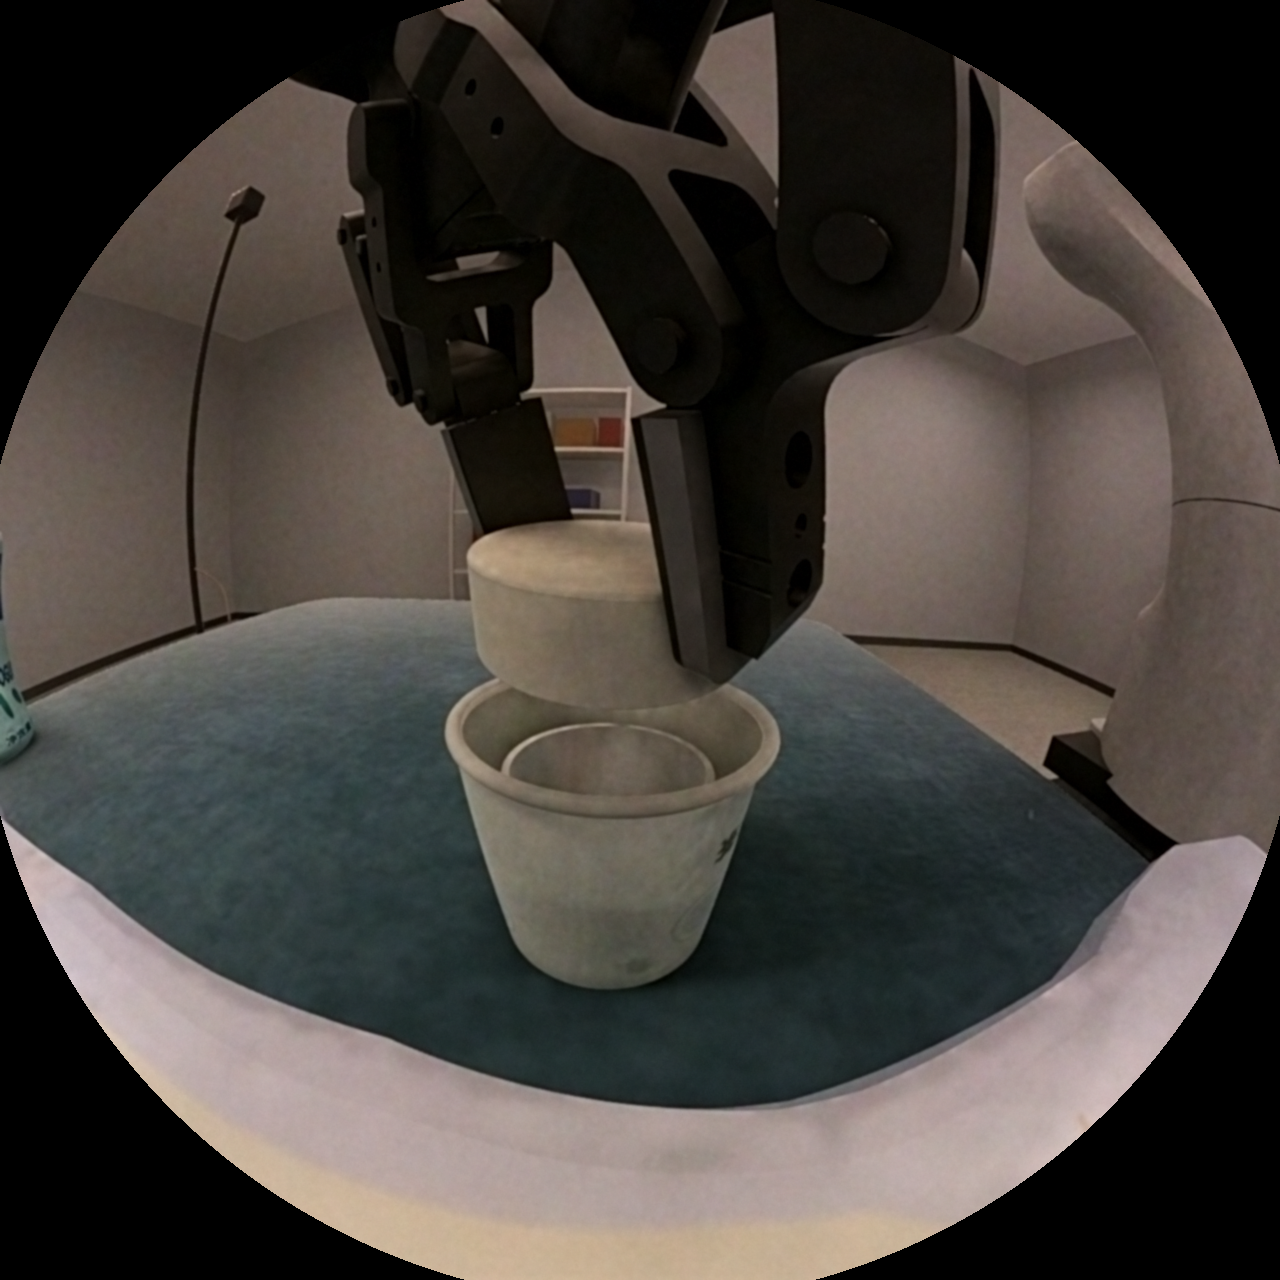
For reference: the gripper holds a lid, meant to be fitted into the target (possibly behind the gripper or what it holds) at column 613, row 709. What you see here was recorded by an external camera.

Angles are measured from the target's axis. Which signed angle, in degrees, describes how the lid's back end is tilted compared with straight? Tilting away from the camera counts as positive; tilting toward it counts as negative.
-10°

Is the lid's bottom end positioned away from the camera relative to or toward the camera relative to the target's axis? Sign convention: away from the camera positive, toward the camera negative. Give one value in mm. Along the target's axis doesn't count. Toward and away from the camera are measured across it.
-4.5

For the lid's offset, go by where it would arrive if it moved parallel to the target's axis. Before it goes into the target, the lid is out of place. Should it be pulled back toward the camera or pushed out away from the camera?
Pushed out

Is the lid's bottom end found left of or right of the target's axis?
left
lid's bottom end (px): [610, 637]
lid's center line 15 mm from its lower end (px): [614, 565]
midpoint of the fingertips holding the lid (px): [611, 576]
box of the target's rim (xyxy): [459, 664, 763, 795]
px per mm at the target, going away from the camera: 1.8
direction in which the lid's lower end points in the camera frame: [-0.07, 0.91, 0.41]
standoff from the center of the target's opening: 17.6 mm
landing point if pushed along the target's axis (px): [608, 718]
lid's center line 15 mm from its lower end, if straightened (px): [612, 563]
